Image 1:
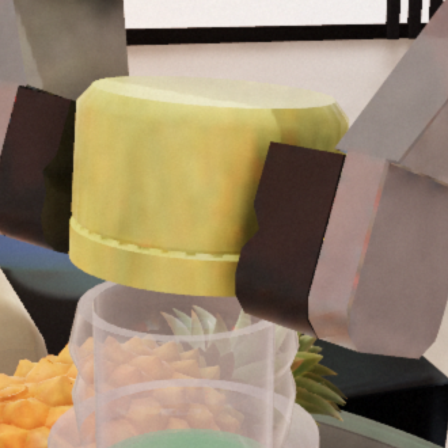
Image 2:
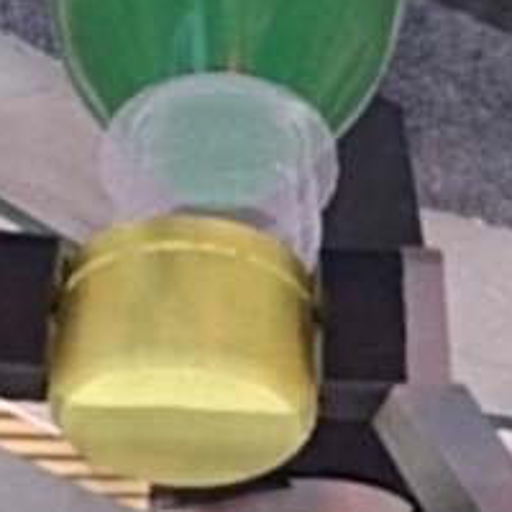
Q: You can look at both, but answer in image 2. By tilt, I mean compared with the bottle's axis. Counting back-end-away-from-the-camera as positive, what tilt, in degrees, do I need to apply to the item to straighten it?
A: -4 degrees

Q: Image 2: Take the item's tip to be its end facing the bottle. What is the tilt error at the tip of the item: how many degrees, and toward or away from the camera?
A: 4° toward the camera

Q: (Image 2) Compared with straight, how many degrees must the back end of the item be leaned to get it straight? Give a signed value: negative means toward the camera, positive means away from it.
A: -4°

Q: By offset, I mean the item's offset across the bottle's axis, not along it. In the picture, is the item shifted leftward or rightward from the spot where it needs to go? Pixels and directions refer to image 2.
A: It's shifted leftward.

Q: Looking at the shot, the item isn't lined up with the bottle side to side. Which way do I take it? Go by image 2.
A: Right
